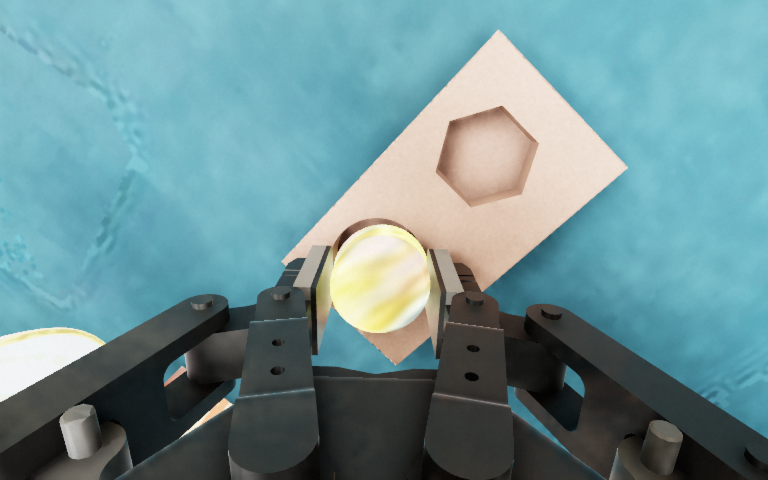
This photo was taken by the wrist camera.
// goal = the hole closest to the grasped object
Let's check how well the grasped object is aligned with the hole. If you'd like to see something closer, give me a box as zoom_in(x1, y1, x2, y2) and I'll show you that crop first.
zoom_in(260, 190, 460, 390)
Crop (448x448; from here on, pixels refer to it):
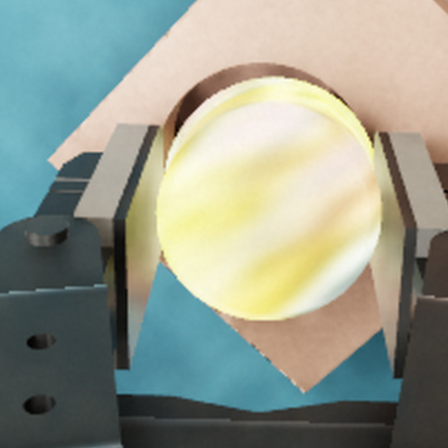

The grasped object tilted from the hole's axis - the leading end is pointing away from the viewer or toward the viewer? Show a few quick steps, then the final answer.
If it were straight, the grasped object would be seen about 22° from end-on
It's seen about 14° from end-on
Its rear end leans 22 - 14 = 8° toward the viewer, so its leading end points away from the viewer
Answer: Away

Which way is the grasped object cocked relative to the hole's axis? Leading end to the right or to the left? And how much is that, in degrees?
3 degrees left
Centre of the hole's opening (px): [260, 166]
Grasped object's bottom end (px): [269, 179]
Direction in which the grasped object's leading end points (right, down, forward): [0.01, -0.17, 0.99]
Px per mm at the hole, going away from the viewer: 5.5
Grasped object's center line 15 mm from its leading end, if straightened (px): [257, 214]
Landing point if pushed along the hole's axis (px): [272, 171]
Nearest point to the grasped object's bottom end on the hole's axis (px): [257, 174]
